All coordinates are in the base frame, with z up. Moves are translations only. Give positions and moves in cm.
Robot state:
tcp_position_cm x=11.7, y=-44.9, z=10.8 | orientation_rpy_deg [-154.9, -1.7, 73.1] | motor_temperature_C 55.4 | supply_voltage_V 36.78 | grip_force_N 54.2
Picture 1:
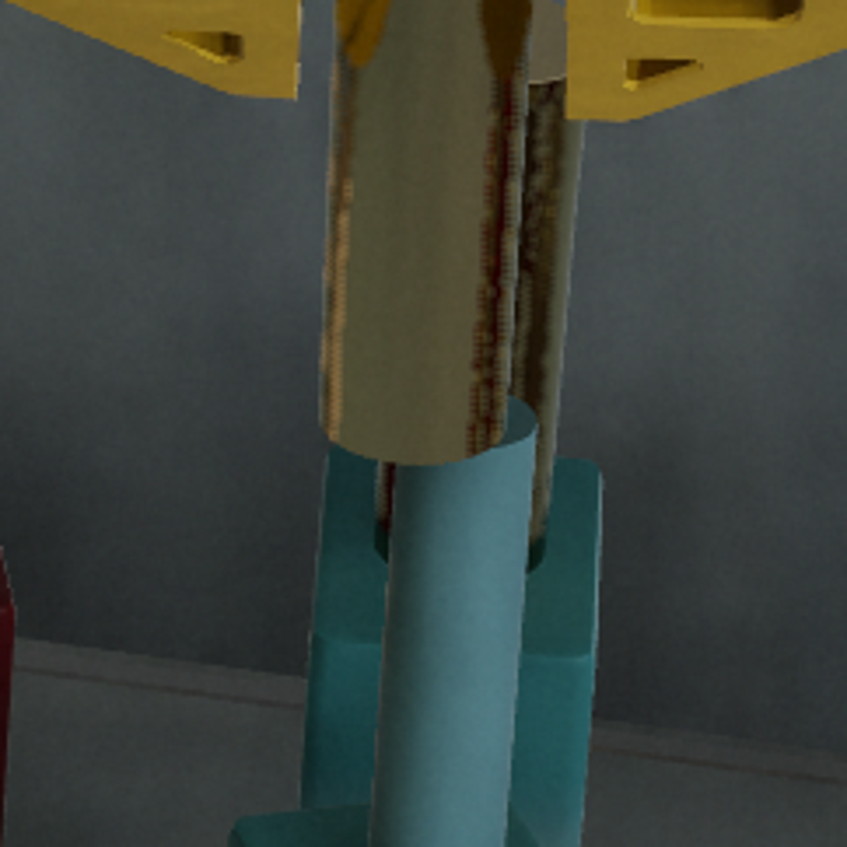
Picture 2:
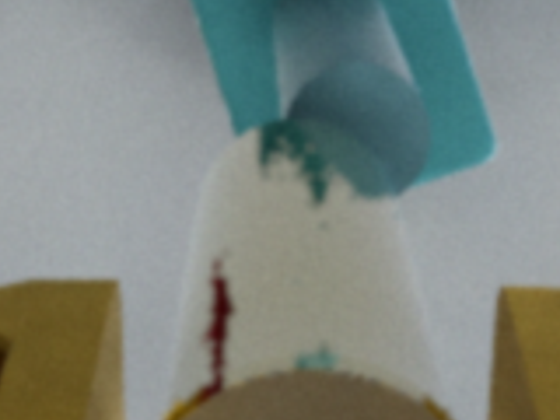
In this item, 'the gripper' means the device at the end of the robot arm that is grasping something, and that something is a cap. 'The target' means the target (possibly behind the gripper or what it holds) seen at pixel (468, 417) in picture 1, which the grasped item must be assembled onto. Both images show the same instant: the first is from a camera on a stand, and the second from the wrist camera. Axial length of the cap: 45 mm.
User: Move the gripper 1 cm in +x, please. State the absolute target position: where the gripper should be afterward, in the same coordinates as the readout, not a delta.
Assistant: x=12.7, y=-44.9, z=10.8
